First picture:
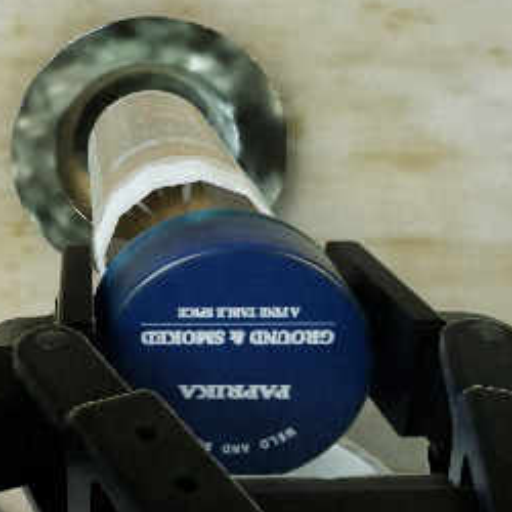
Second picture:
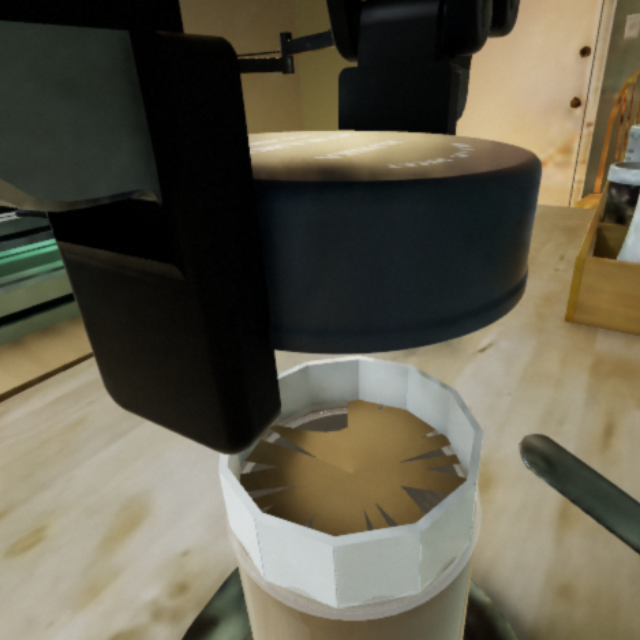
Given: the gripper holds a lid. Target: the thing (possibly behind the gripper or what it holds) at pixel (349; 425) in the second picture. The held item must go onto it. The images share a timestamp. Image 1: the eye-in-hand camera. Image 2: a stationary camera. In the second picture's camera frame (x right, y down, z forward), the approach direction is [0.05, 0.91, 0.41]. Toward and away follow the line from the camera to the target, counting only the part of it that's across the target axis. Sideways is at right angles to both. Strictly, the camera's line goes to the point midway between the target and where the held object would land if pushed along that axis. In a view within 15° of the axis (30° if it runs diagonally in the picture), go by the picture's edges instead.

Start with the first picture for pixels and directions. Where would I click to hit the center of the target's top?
(191, 264)

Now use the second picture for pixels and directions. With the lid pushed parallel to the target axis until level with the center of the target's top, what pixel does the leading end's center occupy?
(347, 424)

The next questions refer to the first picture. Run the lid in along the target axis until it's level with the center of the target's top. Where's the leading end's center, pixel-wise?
(192, 262)

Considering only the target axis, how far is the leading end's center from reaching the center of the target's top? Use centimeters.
3.11 cm

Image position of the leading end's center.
(217, 325)

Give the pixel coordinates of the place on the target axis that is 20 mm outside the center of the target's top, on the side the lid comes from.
(206, 302)

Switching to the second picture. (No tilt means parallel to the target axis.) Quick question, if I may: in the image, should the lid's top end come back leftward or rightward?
It should come back 2° leftward.

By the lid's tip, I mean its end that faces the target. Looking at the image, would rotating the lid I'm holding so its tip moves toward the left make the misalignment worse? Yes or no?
Yes

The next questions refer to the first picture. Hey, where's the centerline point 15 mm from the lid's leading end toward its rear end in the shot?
(233, 369)

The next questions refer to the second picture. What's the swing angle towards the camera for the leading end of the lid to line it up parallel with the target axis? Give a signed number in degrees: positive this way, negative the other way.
1

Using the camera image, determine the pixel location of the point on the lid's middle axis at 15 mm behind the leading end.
(339, 155)

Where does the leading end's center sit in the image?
(339, 260)

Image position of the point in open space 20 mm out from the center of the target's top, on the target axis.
(345, 326)
